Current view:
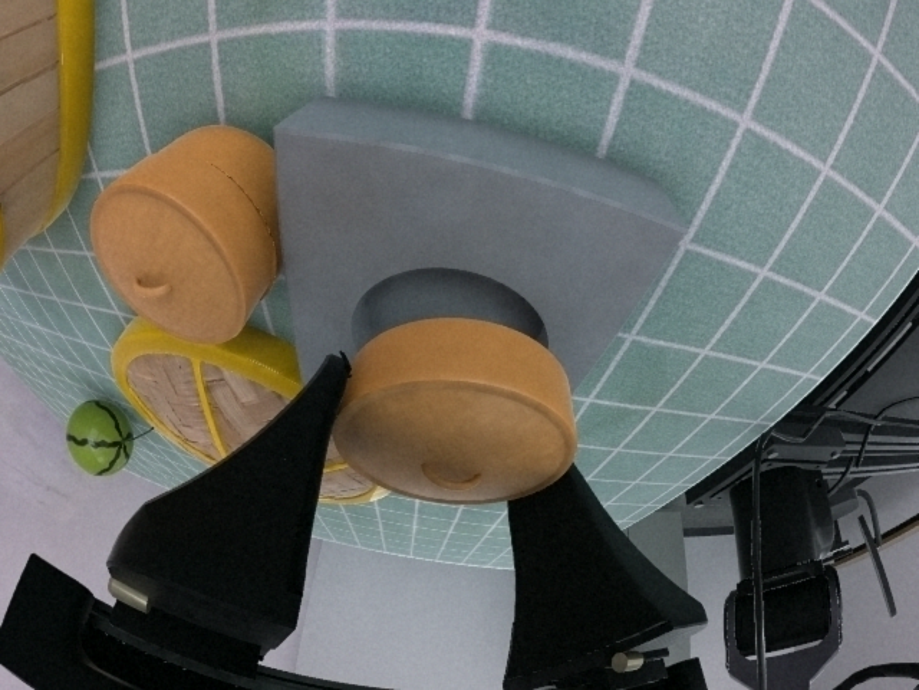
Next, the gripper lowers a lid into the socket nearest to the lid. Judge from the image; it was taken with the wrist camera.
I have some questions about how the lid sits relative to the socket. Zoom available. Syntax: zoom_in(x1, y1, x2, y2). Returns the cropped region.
zoom_in(310, 190, 720, 600)
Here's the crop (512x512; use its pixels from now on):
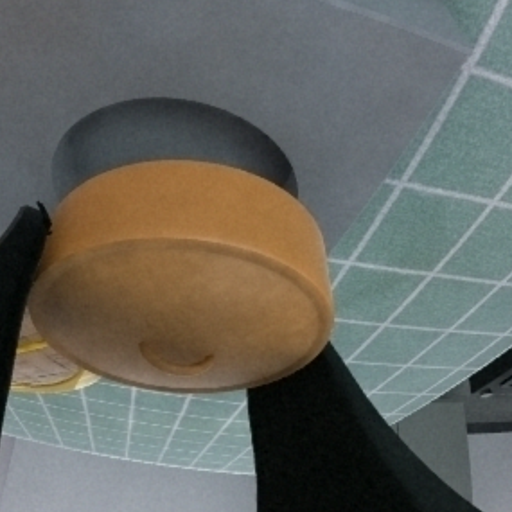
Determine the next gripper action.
Tilt the lid's back end 2 deg left and 4 deg away from the camera, pivoting on its leading end. Move the lid 5.2 mm left and 2.8 mm away from the camera. Then push it straight in.
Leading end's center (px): (184, 265)
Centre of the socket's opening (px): (172, 197)
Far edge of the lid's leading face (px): (172, 332)
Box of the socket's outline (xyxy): [51, 97, 297, 266]
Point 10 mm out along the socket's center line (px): (166, 228)
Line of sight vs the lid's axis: 53 deg
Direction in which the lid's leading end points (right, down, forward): [0.06, -0.70, 0.71]
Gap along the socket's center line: 21.5 mm
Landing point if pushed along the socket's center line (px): (193, 192)
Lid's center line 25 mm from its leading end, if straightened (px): (170, 371)
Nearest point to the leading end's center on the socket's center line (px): (160, 269)
